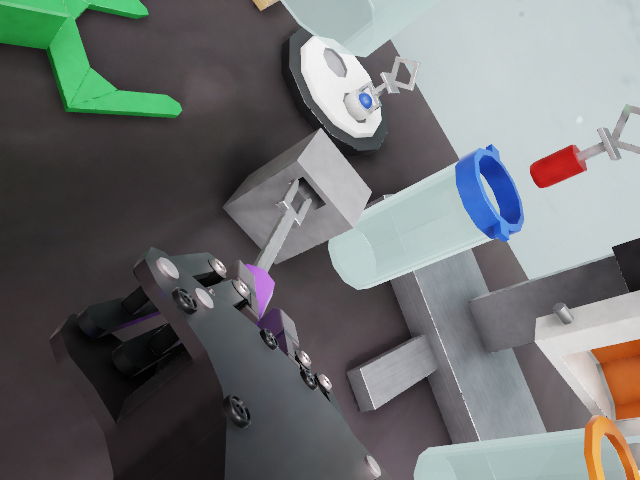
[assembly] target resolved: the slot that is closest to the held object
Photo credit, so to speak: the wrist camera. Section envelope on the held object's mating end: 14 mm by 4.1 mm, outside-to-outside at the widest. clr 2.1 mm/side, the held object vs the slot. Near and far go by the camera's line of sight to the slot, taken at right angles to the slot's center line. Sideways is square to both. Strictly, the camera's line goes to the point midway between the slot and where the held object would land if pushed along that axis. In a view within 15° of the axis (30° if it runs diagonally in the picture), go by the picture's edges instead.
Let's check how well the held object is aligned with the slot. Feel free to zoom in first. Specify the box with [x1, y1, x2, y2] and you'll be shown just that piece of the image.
[220, 140, 380, 300]
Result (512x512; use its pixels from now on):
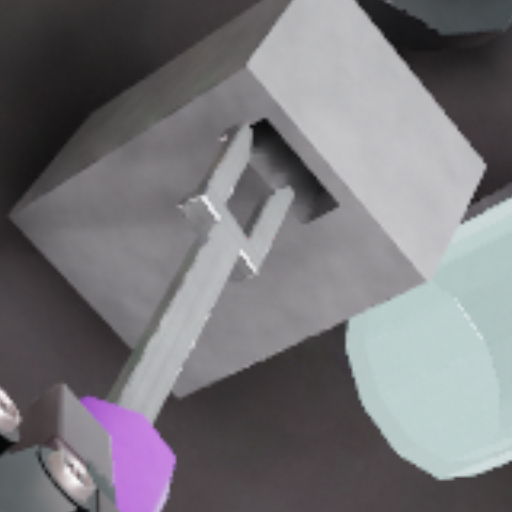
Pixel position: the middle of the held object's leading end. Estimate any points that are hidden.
x=260, y=162
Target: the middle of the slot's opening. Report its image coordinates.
x=284, y=172
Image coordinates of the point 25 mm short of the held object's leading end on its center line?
x=212, y=251
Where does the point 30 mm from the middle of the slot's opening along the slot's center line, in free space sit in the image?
x=208, y=291
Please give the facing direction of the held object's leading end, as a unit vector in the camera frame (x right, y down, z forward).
[0.23, -0.56, 0.79]
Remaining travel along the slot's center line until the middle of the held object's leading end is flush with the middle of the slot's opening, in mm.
4.7 mm
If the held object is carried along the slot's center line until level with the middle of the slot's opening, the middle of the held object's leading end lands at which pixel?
x=271, y=145
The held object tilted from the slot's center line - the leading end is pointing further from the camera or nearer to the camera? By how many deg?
8 degrees further
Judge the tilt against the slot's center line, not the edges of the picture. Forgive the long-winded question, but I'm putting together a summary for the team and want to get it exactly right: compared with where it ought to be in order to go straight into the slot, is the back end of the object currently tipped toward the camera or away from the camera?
Toward
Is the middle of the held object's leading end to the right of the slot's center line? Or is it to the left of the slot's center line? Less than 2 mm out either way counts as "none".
left
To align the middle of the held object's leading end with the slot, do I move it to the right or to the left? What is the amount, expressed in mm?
3.9 mm right
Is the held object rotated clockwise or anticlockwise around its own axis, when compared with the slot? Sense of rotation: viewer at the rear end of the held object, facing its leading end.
clockwise
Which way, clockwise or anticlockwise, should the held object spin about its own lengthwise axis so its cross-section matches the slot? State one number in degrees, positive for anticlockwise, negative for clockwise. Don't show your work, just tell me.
8
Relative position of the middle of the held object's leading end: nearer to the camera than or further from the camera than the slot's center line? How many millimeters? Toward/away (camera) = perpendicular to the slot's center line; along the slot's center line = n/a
3.1 mm nearer
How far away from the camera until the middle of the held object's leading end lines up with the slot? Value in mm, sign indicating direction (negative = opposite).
3.1
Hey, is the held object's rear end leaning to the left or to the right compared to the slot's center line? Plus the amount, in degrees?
3 degrees right
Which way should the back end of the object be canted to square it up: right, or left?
It should be canted left.
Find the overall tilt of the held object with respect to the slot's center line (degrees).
8
